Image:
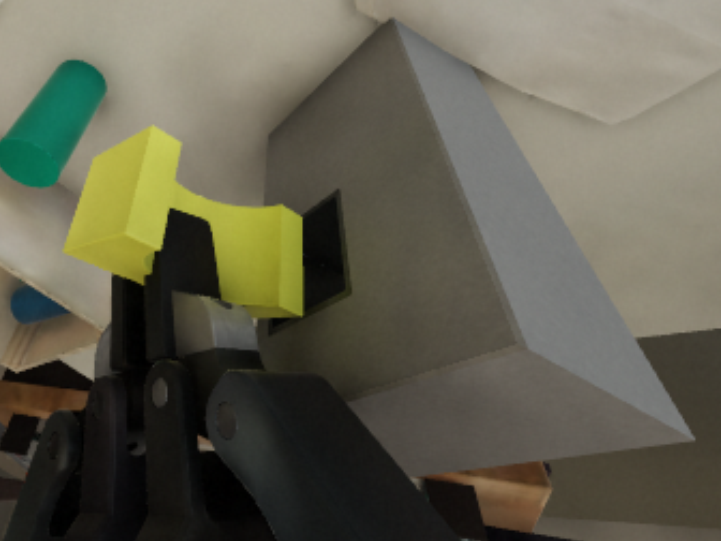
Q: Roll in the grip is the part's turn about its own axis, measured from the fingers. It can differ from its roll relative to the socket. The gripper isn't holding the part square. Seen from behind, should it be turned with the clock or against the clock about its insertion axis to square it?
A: It should be turned against the clock.
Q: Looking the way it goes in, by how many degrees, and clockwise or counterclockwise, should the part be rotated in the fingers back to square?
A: It should be rotated 11° counterclockwise back to square.
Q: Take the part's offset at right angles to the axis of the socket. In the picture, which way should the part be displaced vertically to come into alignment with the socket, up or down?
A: Up
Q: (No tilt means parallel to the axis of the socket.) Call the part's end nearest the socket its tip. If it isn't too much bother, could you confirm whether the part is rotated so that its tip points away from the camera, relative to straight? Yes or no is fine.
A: Yes
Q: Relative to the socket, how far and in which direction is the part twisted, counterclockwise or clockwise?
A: It's twisted 11° clockwise.
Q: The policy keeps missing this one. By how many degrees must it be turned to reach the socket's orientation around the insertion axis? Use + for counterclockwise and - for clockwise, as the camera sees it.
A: 11°
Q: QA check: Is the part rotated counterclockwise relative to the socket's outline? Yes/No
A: No
